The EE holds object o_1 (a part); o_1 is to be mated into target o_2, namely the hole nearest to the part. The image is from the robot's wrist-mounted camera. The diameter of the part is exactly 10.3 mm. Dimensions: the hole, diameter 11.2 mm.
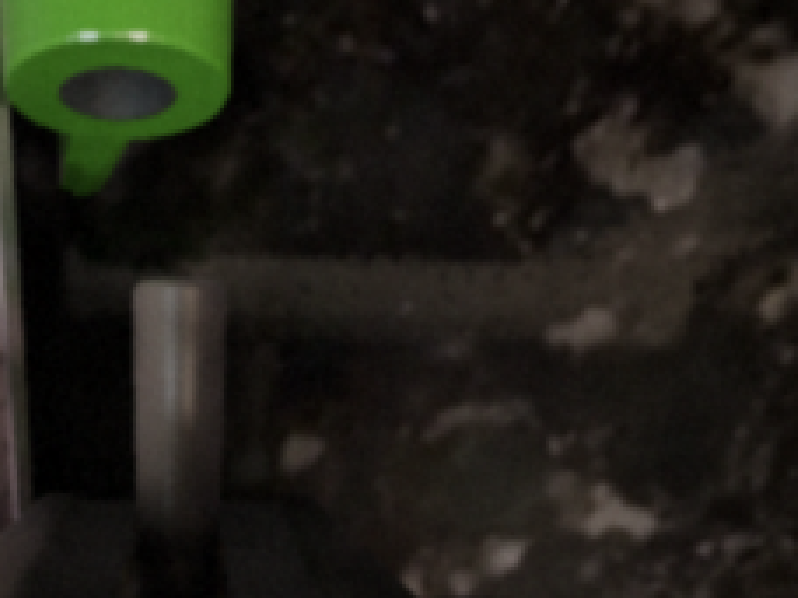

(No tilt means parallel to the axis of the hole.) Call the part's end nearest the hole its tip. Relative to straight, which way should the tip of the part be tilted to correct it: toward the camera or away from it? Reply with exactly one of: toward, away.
away

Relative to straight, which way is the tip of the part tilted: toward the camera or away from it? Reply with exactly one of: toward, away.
toward

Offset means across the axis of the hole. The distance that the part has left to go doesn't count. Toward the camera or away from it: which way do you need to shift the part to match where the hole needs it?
Away

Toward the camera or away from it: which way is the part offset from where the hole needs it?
Toward

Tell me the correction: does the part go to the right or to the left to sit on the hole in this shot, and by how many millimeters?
To the left, 6.6 millimeters

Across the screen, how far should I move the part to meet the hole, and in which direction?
6.6 mm to the left

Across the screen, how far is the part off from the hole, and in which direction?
6.6 mm to the right
